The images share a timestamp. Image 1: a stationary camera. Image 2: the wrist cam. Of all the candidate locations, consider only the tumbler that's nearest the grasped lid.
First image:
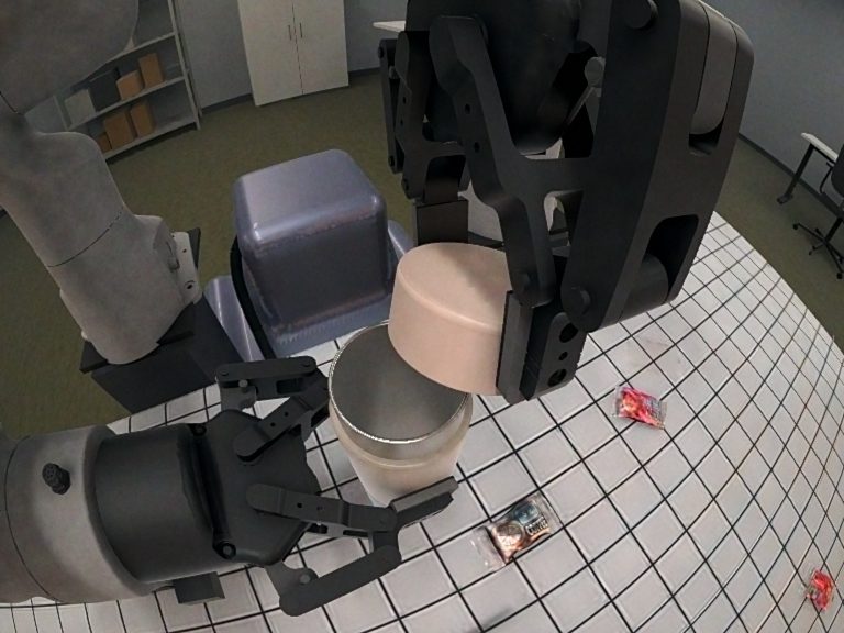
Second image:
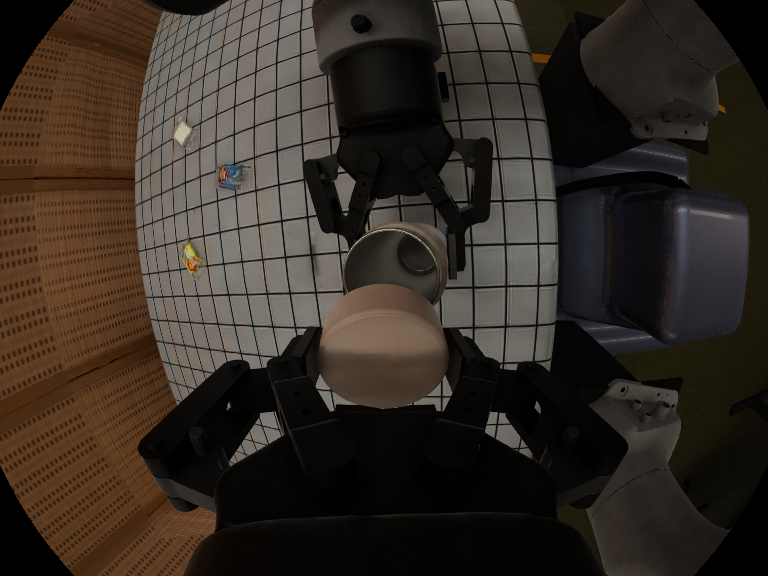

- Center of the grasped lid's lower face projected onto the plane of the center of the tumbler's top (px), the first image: (467, 354)
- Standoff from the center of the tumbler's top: 12.0 mm
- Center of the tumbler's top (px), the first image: (398, 375)
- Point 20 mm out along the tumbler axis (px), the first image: (396, 346)
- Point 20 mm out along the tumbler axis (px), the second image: (380, 285)

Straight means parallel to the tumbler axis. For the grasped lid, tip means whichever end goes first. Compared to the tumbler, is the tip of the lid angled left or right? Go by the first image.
Left.

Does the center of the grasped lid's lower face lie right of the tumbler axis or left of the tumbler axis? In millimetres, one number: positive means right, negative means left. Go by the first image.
26.5

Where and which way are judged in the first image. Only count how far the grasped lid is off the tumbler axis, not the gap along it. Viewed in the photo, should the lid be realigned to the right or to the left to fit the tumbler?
Left

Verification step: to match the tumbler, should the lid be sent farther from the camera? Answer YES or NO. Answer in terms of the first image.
NO
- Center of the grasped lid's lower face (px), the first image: (471, 337)
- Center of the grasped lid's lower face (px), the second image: (382, 335)
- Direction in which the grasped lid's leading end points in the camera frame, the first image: [-0.18, 0.83, 0.52]
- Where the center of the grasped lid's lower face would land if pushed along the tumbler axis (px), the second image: (387, 328)
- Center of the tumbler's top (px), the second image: (389, 278)
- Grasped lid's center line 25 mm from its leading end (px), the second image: (383, 367)

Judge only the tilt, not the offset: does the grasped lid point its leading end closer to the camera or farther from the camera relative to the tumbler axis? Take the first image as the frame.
Closer

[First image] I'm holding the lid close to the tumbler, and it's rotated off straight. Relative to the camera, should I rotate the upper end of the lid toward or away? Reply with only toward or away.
toward
